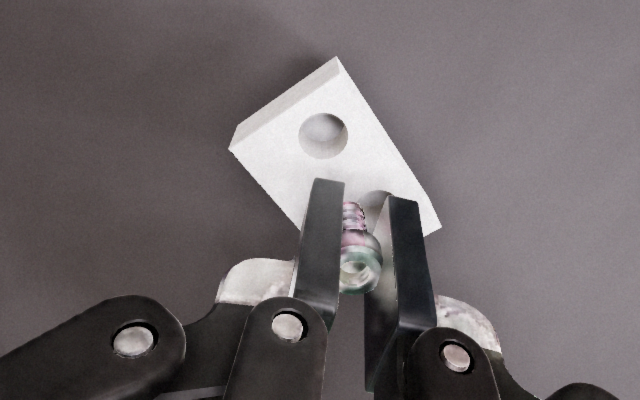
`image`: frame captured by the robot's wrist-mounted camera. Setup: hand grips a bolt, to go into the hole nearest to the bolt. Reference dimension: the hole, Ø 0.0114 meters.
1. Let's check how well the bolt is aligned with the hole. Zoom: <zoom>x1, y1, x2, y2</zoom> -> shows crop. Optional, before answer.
<zoom>260, 160, 420, 320</zoom>
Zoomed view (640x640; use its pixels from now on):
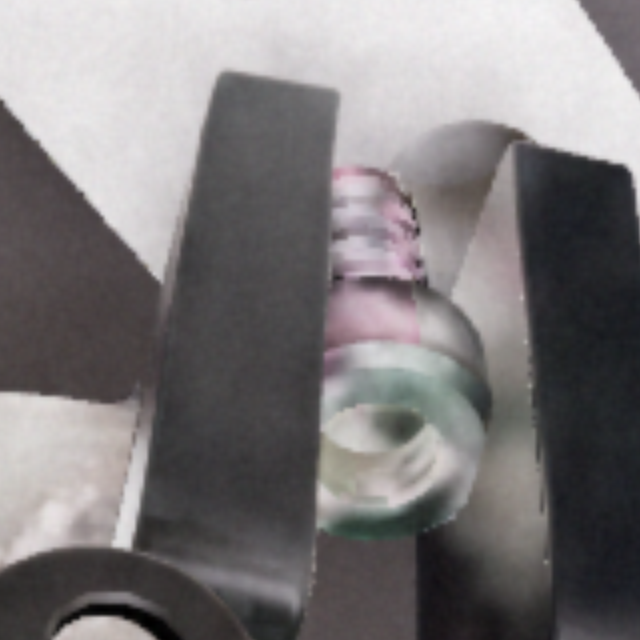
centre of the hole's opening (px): (468, 198)
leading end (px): (354, 220)
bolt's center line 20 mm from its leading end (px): (373, 413)
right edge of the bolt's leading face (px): (417, 209)
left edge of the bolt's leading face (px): (293, 231)
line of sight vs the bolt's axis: 31°
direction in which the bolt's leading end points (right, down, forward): [0.01, -0.48, 0.88]
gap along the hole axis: 1.0 mm
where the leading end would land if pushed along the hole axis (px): (353, 211)
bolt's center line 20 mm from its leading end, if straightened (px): (382, 427)

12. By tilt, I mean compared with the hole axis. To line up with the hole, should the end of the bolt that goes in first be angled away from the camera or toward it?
toward

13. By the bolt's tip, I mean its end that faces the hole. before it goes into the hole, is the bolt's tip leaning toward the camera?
no
